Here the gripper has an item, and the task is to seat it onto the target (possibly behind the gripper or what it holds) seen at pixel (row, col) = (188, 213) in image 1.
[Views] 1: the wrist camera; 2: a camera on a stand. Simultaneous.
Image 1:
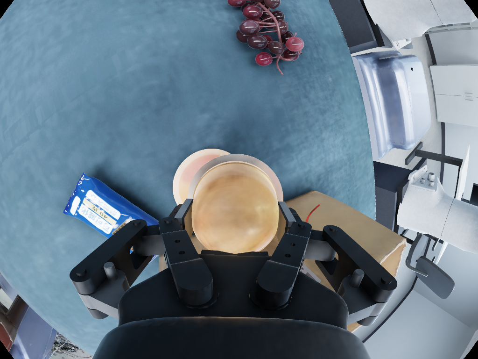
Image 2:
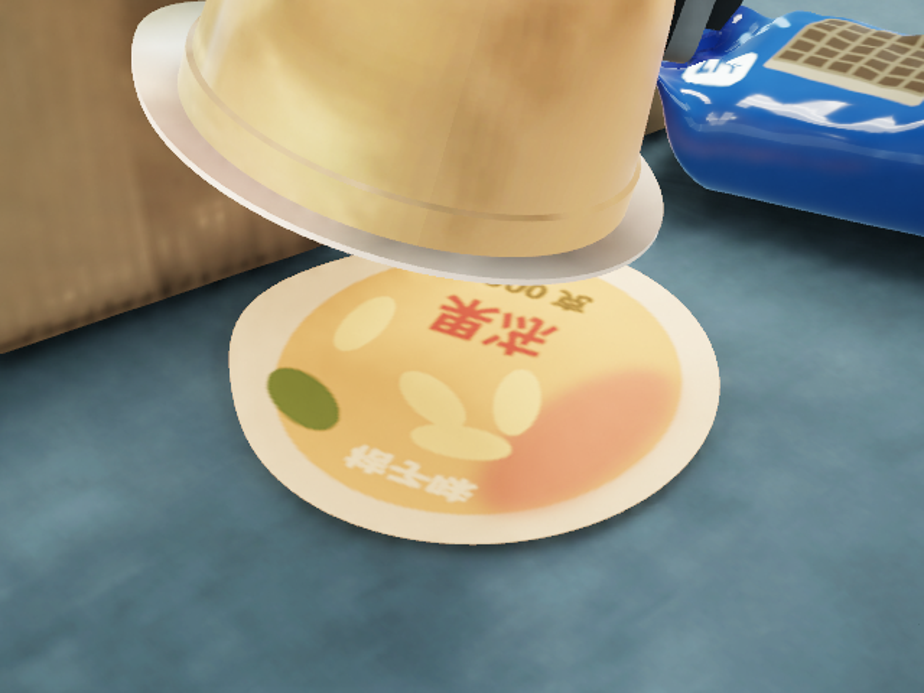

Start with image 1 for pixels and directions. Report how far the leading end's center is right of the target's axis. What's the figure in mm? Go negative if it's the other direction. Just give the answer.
10.7
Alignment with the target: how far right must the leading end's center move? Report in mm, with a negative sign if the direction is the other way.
-10.7
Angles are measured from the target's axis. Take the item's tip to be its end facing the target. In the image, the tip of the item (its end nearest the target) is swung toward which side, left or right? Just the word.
right
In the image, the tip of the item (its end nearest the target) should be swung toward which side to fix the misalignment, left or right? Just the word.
left
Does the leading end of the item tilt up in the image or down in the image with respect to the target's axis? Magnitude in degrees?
0.8° up
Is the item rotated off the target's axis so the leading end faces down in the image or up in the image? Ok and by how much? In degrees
0.8° up
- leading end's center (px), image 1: [237, 204]
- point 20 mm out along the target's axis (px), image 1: [217, 193]
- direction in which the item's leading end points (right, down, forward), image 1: [-0.01, -0.26, 0.96]
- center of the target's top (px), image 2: [464, 370]
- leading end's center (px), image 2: [392, 128]
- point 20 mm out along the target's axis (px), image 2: [461, 282]
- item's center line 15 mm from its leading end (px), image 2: [417, 45]
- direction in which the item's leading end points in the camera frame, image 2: [-0.28, 0.81, 0.51]
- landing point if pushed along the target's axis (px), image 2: [407, 381]
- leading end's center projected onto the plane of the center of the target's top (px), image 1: [222, 187]
